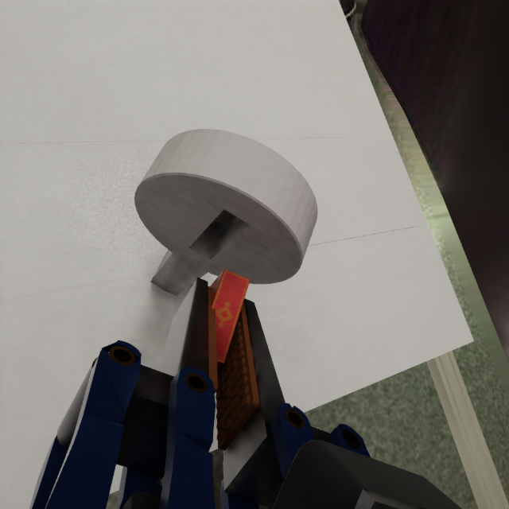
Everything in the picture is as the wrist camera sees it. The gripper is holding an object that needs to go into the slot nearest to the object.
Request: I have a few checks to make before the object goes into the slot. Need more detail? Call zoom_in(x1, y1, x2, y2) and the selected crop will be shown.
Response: zoom_in(150, 130, 360, 340)
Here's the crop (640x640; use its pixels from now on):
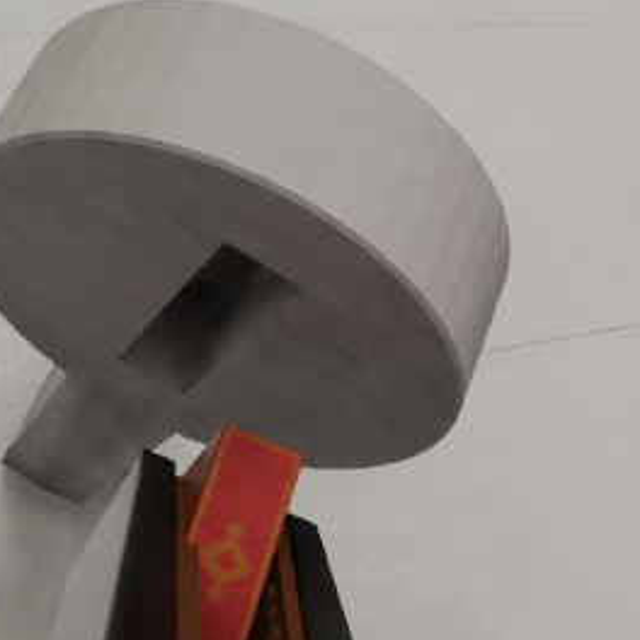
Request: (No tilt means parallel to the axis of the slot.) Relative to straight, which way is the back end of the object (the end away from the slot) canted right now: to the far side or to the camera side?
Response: Far side
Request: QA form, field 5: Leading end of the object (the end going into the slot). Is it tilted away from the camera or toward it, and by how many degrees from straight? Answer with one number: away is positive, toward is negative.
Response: -3°
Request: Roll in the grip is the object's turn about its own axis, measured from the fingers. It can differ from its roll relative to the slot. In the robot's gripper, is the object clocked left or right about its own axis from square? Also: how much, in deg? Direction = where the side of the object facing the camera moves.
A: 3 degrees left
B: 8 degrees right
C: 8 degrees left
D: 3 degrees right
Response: C
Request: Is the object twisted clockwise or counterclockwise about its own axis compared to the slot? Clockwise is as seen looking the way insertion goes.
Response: Counterclockwise
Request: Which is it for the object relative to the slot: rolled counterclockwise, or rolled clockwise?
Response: Counterclockwise
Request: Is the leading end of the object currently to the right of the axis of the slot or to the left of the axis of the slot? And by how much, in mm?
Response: 11 mm right
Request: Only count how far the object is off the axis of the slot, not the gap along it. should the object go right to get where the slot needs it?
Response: no
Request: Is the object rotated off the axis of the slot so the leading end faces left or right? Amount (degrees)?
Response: 5 degrees left
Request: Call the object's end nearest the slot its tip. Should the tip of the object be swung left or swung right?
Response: It should be swung right.
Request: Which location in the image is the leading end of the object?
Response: [219, 486]
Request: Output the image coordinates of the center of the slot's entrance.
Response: [201, 327]
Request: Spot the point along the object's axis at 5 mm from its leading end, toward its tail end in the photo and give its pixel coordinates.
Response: [208, 520]
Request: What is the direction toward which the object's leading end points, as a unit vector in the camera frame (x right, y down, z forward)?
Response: [0.27, -0.86, 0.43]
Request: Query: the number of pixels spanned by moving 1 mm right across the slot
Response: 7.2
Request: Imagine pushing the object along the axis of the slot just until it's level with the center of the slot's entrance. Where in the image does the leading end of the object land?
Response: [273, 362]
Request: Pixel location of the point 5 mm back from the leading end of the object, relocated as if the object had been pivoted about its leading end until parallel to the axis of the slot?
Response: [205, 519]
